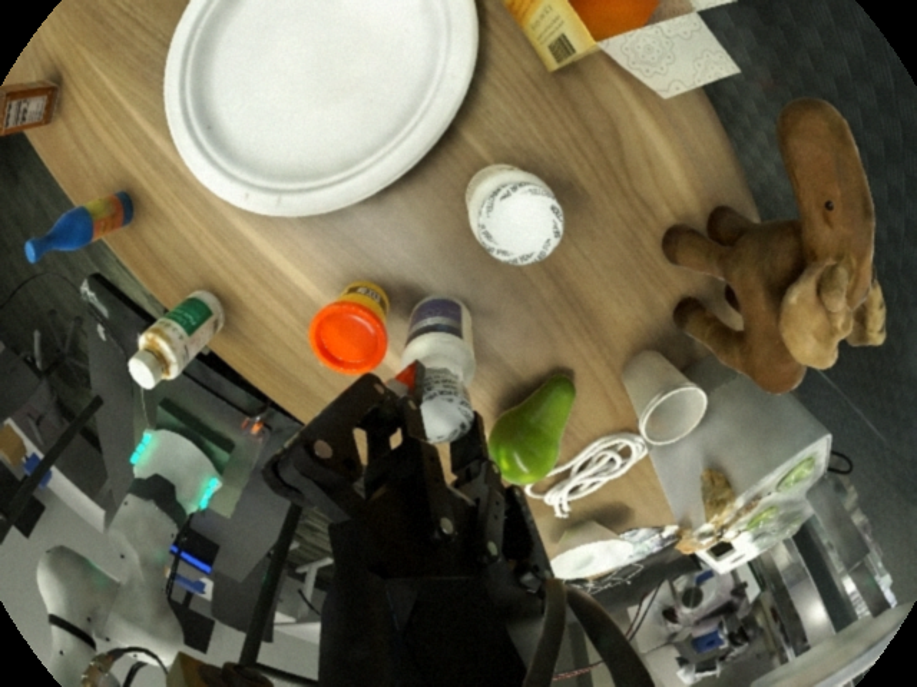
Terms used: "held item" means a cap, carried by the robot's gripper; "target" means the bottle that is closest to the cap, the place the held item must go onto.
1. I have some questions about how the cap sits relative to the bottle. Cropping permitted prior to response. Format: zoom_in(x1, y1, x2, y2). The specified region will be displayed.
zoom_in(370, 320, 520, 470)
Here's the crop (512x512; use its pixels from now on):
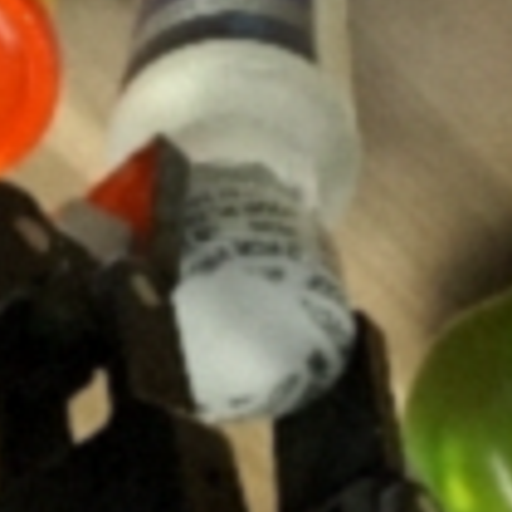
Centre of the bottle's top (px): (228, 236)
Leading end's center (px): (227, 269)
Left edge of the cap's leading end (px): (114, 262)
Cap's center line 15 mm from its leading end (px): (225, 329)
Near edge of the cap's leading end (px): (232, 176)
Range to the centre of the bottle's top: 20.7 cm
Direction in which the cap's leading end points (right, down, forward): [-0.02, -0.51, 0.86]
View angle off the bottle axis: 39°
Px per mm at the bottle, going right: 6.0
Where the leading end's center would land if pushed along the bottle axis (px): (228, 259)
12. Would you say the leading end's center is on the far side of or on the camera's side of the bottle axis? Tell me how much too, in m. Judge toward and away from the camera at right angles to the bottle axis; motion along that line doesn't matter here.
Far side, 0.0050 m
